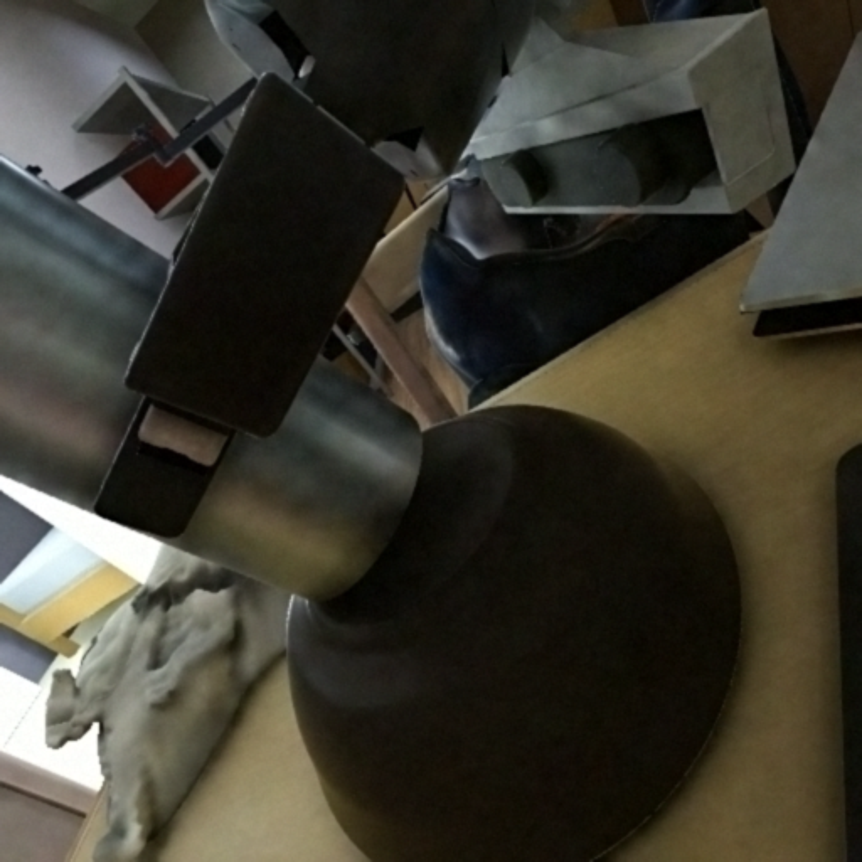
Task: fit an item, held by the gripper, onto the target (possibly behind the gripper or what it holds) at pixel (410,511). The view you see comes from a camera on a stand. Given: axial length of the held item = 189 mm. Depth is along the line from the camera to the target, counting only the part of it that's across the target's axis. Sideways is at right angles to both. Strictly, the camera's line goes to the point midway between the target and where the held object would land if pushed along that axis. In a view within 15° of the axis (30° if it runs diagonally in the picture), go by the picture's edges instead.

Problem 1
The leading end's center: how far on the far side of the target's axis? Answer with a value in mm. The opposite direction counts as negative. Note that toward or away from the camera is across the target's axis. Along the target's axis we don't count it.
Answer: +8.0
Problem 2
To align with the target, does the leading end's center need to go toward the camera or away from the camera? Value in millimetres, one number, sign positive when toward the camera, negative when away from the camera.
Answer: +8.0
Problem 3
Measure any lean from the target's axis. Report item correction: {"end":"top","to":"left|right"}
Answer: {"end":"top","to":"right"}
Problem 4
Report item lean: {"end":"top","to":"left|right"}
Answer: {"end":"top","to":"left"}
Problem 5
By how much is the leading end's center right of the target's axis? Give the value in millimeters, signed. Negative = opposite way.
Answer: -12.2
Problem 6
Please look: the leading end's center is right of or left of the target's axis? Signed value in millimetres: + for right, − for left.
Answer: -12.2
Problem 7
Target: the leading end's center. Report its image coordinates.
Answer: (355, 499)
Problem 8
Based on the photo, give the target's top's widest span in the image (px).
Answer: 235
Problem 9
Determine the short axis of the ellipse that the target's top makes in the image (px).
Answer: 127
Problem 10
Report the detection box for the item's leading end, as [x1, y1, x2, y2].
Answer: [297, 411, 423, 602]
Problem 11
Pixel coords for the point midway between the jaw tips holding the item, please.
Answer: (157, 477)
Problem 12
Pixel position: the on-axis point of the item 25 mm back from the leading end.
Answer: (300, 470)
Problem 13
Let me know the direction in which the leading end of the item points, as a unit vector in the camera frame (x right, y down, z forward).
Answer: [0.74, 0.49, 0.47]
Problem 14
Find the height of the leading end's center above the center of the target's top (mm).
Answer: 17.0
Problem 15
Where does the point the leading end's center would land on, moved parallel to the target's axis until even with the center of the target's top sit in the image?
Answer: (381, 525)
